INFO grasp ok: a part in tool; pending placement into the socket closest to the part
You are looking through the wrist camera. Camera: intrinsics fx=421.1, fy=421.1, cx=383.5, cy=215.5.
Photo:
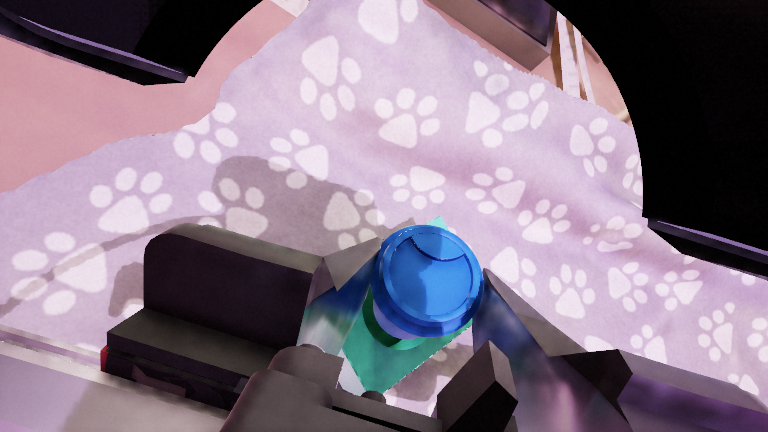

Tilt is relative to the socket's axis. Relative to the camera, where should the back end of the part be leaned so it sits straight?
Away from the camera
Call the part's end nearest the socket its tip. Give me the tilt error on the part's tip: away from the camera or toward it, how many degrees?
Away from the camera, 8°
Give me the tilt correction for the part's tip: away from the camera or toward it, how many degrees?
Toward the camera, 8°
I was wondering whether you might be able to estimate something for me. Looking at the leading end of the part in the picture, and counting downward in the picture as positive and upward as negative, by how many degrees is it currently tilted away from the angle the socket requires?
+12°
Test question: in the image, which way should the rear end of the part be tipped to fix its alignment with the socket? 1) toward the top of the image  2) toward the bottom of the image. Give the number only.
2
